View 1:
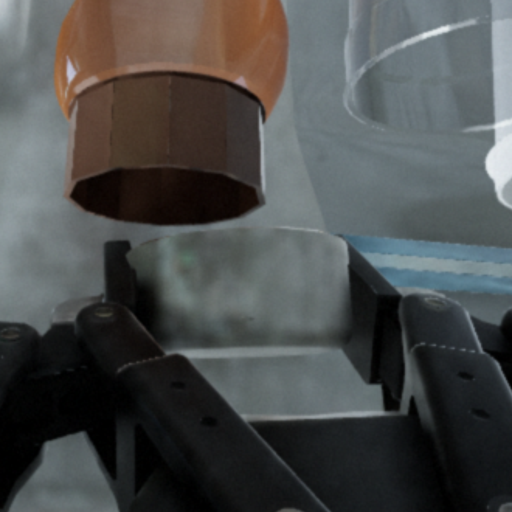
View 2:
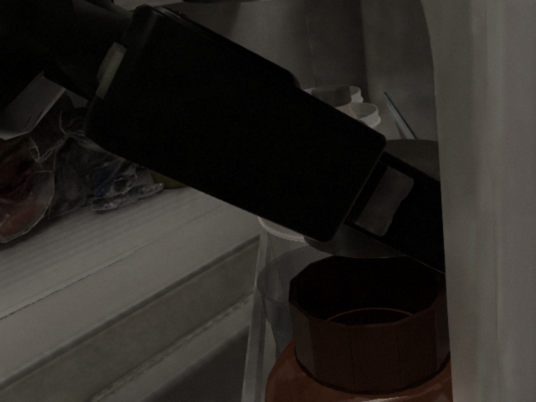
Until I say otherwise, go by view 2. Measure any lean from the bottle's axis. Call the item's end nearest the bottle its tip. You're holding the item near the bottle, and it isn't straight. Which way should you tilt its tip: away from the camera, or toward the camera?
away

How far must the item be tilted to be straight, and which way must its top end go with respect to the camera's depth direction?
3.6 degrees, top end toward the camera

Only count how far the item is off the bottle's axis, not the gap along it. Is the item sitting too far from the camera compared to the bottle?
Yes

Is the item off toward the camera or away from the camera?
away from the camera

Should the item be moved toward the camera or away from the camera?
toward the camera

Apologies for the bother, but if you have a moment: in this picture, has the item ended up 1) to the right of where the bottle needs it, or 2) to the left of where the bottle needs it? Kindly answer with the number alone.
1
